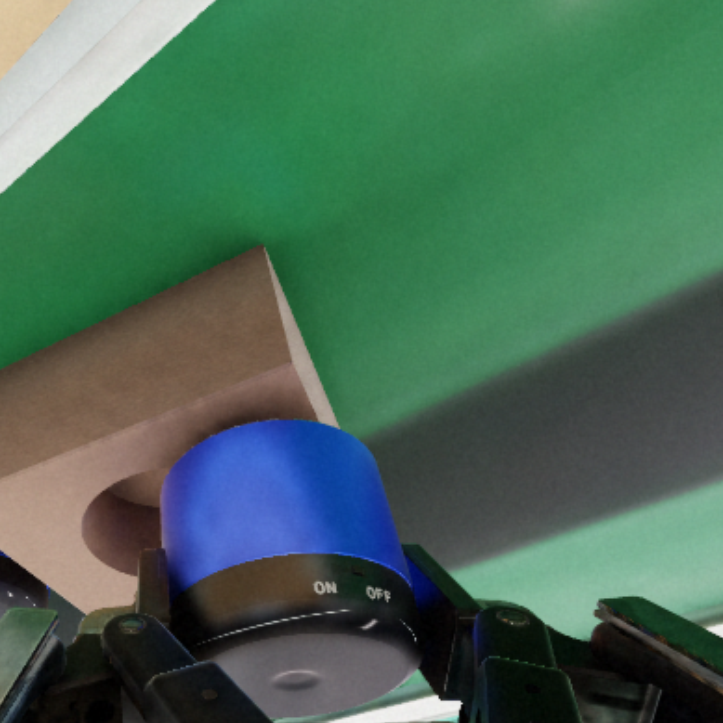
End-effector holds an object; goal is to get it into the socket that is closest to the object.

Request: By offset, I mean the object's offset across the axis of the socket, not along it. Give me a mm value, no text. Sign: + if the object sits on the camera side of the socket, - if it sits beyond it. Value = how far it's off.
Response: 20
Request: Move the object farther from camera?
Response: Yes
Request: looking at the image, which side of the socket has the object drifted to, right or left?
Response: right
